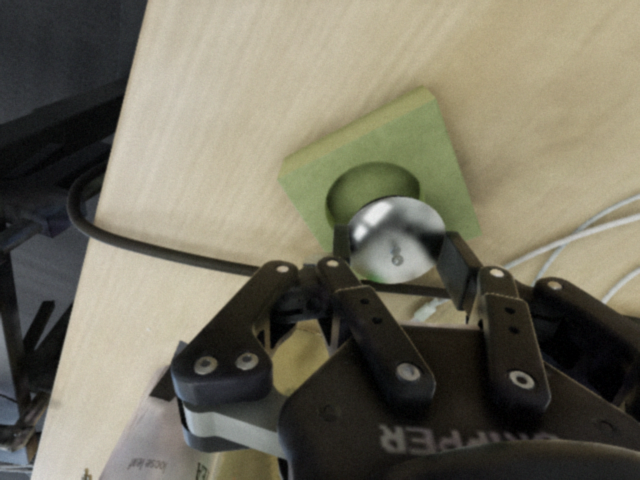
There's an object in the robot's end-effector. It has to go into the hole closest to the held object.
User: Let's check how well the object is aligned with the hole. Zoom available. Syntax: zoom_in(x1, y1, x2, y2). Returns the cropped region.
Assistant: zoom_in(280, 140, 480, 340)
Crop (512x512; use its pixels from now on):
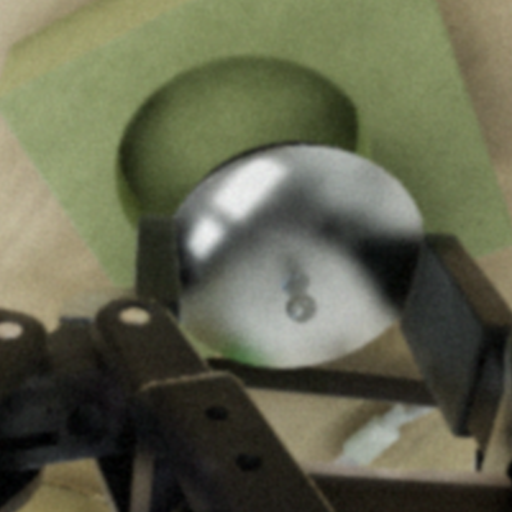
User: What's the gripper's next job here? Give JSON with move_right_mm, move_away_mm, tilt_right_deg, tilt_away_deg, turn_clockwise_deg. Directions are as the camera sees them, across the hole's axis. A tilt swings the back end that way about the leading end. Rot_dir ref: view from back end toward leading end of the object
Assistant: {"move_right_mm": -6.3, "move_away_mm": -6.1, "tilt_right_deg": -1, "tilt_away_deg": 2, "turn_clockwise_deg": 0}
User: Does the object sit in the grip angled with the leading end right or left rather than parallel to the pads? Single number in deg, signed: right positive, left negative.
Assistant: 0
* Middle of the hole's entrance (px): x=241, y=175
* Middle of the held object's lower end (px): x=285, y=244
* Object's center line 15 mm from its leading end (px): x=296, y=286
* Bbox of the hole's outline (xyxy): [115, 55, 370, 277]
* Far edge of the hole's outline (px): x=261, y=275
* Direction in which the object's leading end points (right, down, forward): [0.05, -0.53, 0.85]
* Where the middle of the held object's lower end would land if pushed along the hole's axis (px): x=274, y=193
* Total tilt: 2°
